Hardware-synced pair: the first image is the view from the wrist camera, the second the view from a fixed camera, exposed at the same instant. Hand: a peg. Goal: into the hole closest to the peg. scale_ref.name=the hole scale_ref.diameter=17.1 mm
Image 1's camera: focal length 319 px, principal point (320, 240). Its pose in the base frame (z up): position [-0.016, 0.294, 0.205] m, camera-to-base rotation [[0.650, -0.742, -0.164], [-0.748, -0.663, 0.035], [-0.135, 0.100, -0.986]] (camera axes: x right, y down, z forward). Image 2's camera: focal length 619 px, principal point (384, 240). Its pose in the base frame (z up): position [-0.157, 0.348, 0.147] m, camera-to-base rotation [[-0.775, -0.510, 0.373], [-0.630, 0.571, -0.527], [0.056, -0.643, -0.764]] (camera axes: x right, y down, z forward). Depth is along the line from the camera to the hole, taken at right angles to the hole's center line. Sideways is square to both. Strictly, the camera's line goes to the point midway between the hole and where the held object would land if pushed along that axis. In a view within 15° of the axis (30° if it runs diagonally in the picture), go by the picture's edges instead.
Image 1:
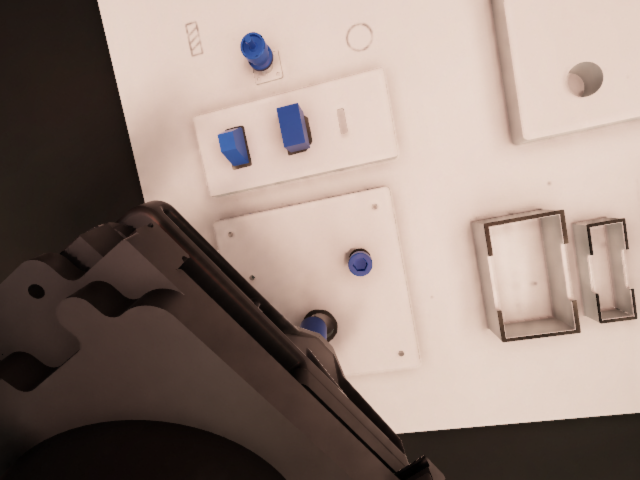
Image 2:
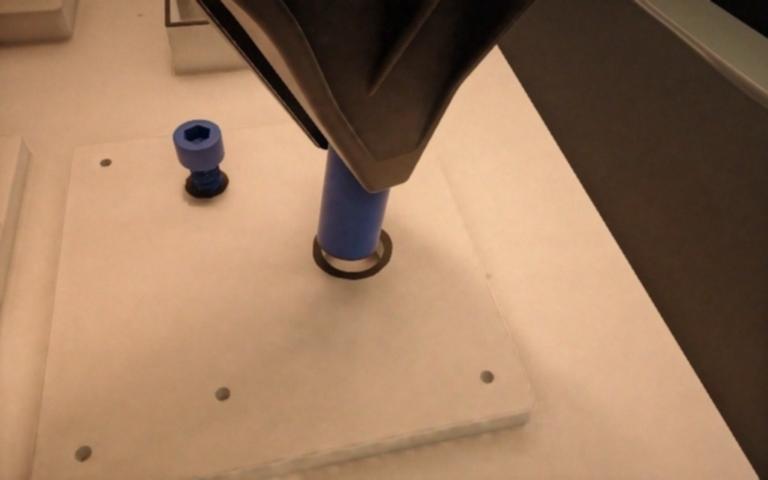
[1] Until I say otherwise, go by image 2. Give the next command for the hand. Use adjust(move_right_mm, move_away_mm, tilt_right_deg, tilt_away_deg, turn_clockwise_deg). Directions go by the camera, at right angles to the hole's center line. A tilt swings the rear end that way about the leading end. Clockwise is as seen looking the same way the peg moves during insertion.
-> adjust(1.5, 3.2, -7, -6, 0)
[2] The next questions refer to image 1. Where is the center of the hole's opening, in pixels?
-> (320, 326)
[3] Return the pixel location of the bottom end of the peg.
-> (313, 328)
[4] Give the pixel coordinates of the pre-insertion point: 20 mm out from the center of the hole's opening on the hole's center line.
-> (315, 339)
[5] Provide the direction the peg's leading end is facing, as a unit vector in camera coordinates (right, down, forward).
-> [0.03, -0.21, 0.98]
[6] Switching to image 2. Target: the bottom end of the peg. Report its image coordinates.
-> (347, 239)
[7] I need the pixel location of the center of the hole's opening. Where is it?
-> (352, 247)
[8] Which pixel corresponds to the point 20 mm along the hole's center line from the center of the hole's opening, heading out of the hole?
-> (354, 196)
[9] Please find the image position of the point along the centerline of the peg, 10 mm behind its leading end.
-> (352, 211)
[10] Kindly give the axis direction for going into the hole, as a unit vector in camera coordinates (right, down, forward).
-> [-0.06, 0.64, 0.76]
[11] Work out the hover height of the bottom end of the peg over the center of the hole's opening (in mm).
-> 7 mm
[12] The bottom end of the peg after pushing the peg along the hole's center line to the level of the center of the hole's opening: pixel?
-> (347, 256)
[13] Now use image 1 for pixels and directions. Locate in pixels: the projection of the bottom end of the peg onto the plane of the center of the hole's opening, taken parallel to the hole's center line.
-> (314, 324)
